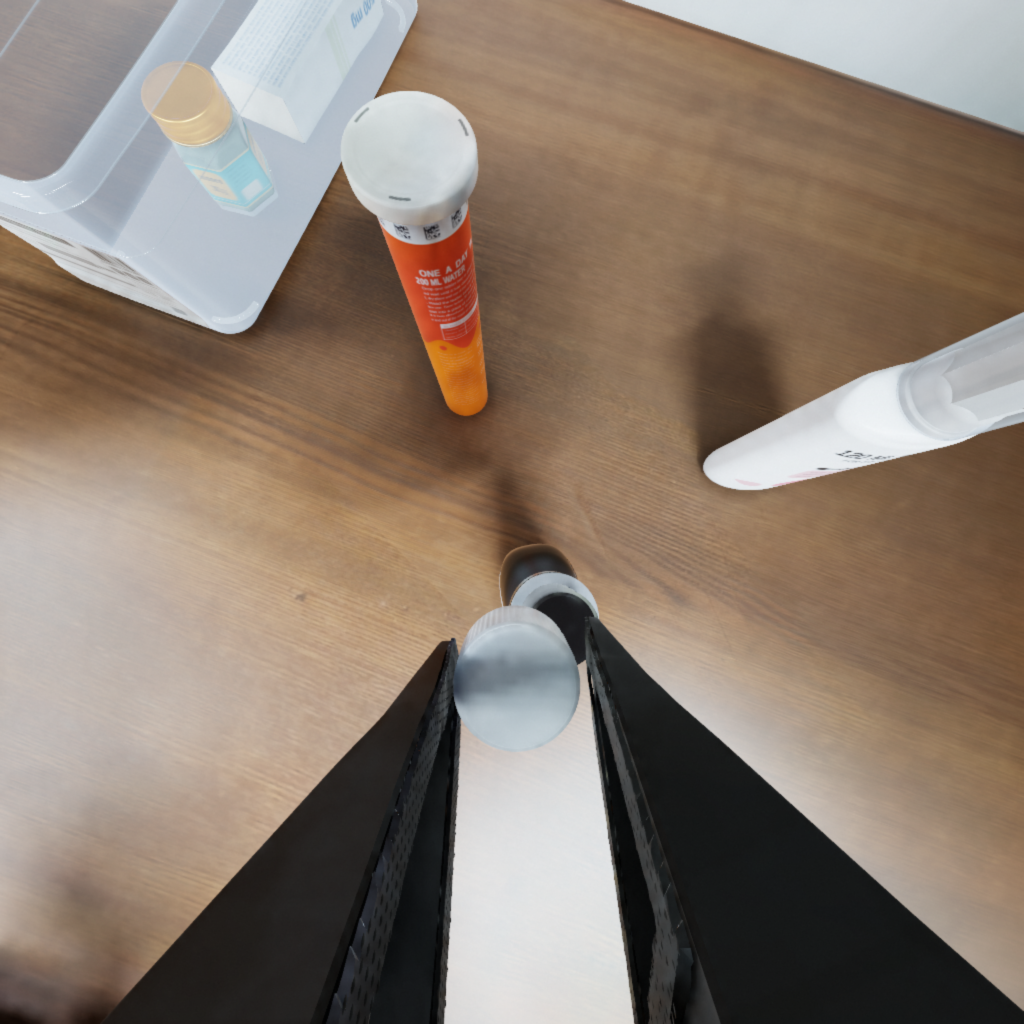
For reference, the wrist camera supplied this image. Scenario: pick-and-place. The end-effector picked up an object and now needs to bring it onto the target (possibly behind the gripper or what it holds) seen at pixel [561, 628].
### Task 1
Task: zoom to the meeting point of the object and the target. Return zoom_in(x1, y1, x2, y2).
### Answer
zoom_in(360, 520, 680, 840)
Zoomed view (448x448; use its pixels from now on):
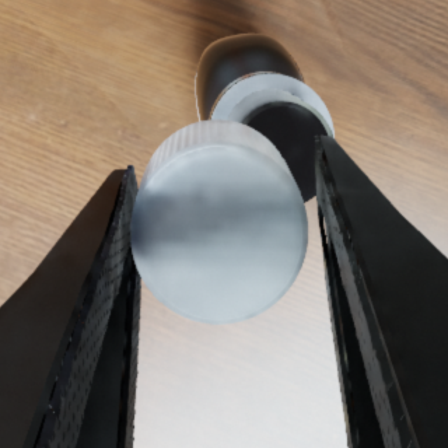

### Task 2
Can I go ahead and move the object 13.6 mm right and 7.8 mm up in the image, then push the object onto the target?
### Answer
Not yet. Tilt the object's tail end 4.6 degrees up in the image, pivoting on its leading end. Then make that move, and push it straight on.
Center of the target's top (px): (282, 151)
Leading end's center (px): (216, 196)
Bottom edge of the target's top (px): (283, 208)
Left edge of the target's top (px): (228, 151)
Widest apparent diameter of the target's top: 112 px
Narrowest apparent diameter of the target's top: 105 px
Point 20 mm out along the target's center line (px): (303, 177)

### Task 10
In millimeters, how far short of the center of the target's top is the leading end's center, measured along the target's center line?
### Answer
Can't tell exactly when looking along the axis: roughly 1 to 13 mm. A look from the side would settle it.
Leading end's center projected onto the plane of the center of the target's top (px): (216, 191)
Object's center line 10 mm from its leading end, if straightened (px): (218, 213)
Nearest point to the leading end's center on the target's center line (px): (285, 154)
